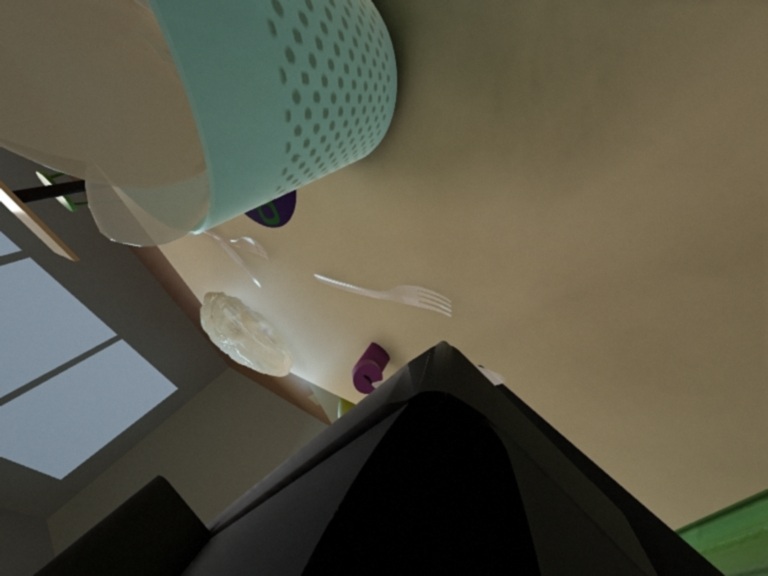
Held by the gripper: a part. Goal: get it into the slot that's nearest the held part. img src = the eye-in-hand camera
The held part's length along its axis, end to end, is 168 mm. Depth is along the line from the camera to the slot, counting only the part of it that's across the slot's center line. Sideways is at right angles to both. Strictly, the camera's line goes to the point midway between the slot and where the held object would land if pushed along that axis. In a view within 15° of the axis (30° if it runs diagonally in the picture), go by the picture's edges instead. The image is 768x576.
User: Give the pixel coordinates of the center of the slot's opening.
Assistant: [368, 379]
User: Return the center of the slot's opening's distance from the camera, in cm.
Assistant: 25.4 cm
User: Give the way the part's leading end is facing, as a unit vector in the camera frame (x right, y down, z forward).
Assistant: [-0.24, 0.42, 0.87]
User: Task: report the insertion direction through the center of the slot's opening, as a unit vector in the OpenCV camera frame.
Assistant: [-0.21, 0.02, 0.98]
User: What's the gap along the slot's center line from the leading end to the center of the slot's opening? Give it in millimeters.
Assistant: Hard to tell from this far: probably 12 to 38 mm. A closer look would settle it.
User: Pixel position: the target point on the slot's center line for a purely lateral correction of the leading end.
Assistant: [371, 388]
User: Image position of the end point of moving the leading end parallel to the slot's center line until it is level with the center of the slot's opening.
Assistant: [371, 378]
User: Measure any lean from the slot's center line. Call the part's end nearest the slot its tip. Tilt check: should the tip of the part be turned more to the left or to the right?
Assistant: right
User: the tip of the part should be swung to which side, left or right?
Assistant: right
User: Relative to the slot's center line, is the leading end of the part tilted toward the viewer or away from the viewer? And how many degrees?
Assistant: 21° away
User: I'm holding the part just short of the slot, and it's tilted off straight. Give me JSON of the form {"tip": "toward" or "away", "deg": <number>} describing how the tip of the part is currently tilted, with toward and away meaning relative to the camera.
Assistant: {"tip": "away", "deg": 21}
